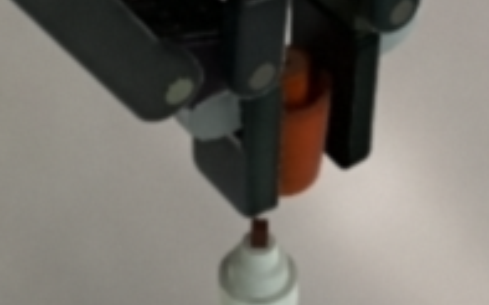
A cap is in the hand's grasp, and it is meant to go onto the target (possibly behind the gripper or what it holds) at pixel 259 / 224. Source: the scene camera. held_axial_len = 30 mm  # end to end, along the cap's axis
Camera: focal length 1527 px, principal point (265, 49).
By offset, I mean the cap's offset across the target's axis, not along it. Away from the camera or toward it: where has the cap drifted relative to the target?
Away from it
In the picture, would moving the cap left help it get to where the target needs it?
Yes
